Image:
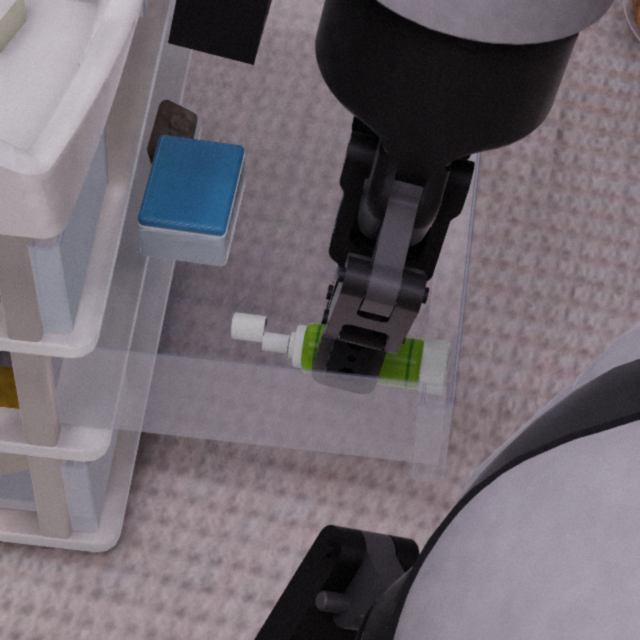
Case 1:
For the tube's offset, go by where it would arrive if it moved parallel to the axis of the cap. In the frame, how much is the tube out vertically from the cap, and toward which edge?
4.0 mm, toward the bottom edge

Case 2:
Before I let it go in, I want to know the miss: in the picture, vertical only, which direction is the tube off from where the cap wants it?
Down

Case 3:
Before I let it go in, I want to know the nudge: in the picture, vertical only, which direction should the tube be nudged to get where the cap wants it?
Up
